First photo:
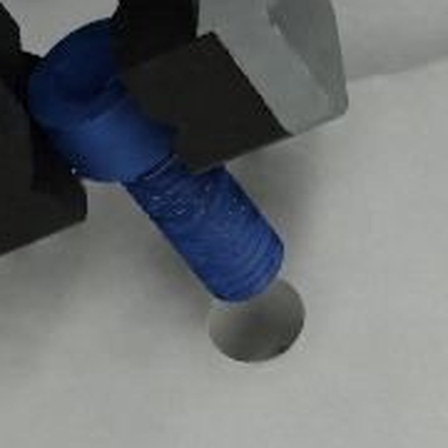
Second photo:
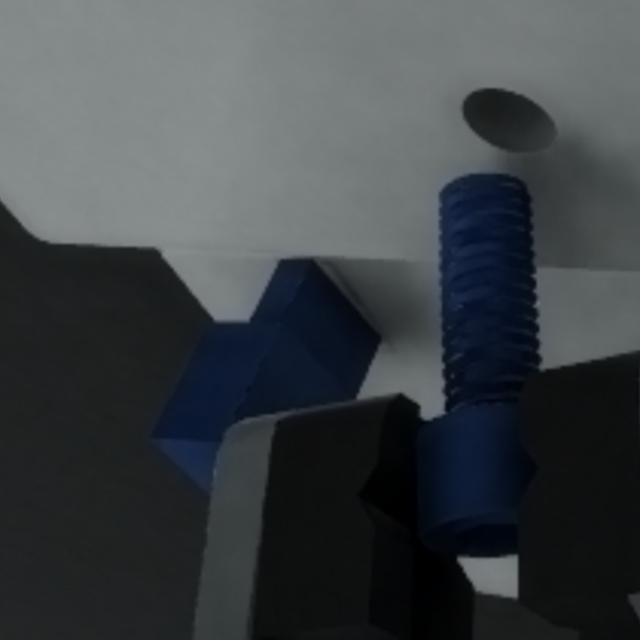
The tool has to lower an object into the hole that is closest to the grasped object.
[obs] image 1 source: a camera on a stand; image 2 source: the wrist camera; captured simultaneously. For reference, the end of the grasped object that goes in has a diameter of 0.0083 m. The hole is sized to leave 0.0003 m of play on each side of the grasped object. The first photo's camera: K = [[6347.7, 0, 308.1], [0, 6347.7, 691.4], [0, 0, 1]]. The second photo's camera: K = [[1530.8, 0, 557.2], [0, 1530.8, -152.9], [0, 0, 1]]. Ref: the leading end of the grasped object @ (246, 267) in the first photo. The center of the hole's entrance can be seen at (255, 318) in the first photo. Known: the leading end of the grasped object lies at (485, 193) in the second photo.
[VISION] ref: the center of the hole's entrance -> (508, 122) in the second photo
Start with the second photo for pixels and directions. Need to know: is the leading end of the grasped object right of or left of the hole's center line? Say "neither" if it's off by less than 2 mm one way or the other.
neither
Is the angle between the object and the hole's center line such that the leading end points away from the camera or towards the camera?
towards
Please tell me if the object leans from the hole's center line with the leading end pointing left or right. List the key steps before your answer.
Leading end at (485, 193)
20 mm back along its center line: (497, 421)
If it were straight, that would be at (401, 396)
The difference has a component of 99.0 px right
At about 12.55 px/mm, that's 99.0 / 12.55 = 7.9 mm
Its back end leans asin(7.9 / 20) = 23° that way, so its leading end points left
Answer: left
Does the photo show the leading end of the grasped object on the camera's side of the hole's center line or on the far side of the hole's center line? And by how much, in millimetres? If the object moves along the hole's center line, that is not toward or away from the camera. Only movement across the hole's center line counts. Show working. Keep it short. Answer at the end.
The second photo: leading end at (485, 193), hole at (508, 122)
The first photo: leading end at (246, 267), hole at (255, 318)
Let g be the gap along the axis, d the offset away from the second photo's camera, and s the offset to the right in the second photo
s ≈ 0.4 mm
In the second photo it looks 6.5 mm out along the axis: 0.83 g + 0.56 d = 6.5
In the first photo it looks 0.8 mm across the axis (right is positive): 0.7 d - 0.72 s = 0.8
Solving: g = 6.8 mm, d = 1.6 mm
Answer: far side, 1.6 mm
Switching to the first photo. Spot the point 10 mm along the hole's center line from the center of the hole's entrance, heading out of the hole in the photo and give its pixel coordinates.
(236, 266)
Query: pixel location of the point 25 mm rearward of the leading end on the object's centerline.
(107, 97)
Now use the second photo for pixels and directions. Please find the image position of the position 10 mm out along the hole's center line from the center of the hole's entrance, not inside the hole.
(471, 212)
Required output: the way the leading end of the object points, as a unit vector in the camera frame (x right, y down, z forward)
[-0.08, -0.78, 0.63]
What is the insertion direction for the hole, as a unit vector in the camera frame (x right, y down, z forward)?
[0.30, -0.65, 0.70]
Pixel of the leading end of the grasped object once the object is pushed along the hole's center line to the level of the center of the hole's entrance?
(509, 134)
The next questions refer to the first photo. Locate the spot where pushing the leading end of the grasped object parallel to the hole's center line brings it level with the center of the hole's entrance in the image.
(259, 302)
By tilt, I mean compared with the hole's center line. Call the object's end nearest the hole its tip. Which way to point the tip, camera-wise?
Away from the camera.
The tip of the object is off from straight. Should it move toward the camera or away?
away
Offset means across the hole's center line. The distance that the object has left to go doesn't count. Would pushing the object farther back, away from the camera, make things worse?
Yes
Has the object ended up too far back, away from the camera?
Yes
